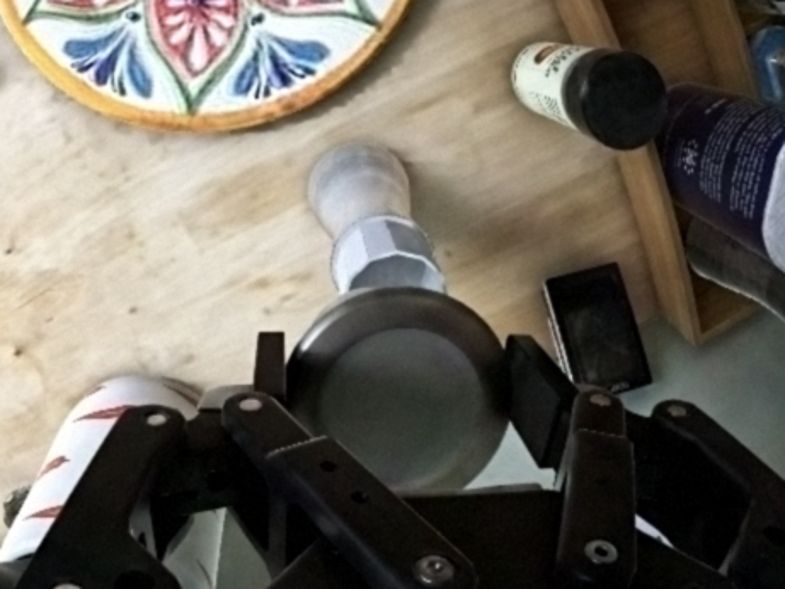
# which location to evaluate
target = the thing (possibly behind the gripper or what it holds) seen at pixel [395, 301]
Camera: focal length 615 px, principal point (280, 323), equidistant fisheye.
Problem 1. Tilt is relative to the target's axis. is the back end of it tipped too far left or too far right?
right
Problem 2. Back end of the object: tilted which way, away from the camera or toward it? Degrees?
Toward the camera, 14°
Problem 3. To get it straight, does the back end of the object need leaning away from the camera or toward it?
Away from the camera
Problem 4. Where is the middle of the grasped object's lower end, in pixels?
(370, 352)
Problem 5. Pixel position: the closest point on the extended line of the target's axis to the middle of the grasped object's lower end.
(404, 328)
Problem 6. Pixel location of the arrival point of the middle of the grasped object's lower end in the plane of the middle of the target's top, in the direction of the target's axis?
(364, 323)
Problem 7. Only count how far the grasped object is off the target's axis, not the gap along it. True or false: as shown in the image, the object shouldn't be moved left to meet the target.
True
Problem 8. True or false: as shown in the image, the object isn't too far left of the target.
False
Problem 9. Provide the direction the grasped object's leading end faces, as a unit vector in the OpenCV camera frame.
[0.01, -0.20, 0.98]
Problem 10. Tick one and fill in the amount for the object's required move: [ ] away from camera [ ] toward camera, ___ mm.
Toward camera, 5.9 mm
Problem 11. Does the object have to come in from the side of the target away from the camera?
Yes
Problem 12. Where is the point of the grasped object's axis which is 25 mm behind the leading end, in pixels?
(380, 371)
